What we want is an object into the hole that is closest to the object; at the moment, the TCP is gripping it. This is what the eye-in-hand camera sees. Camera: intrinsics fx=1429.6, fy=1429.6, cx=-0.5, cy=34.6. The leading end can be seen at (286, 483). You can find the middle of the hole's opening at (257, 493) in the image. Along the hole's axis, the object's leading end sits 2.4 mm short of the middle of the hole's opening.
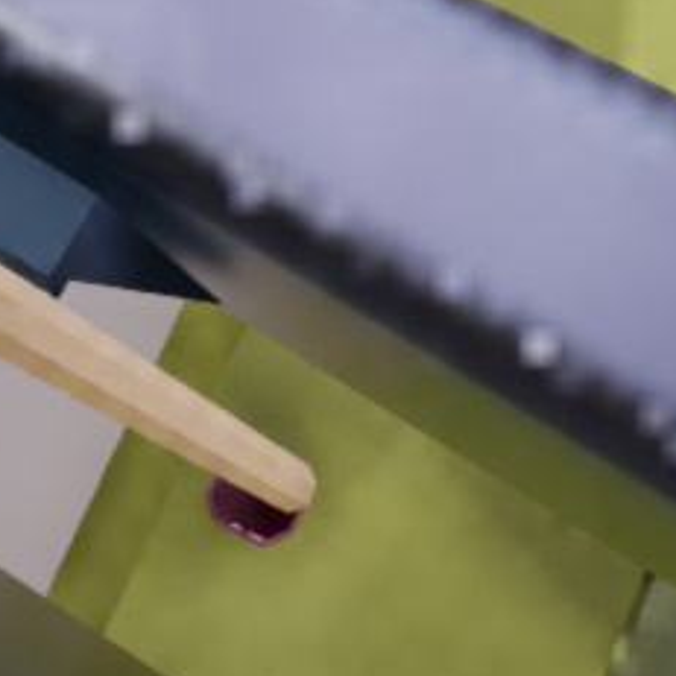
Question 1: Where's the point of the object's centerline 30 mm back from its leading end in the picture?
(99, 373)
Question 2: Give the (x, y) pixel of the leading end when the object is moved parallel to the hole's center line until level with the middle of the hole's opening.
(298, 489)
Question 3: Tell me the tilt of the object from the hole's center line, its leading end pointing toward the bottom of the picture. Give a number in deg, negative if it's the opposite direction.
1
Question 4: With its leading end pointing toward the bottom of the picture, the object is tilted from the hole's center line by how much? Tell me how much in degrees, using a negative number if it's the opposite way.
1
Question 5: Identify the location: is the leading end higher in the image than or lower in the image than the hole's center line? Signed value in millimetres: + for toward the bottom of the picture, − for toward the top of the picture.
-1.9
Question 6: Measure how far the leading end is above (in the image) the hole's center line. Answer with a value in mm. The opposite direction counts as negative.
1.9
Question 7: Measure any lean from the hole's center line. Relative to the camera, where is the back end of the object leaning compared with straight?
Away from the camera
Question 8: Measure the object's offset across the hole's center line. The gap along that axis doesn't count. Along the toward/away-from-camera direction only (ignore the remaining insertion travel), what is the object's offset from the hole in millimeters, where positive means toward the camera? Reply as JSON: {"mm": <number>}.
{"mm": 3.3}
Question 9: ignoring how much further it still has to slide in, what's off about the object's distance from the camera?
it's too close
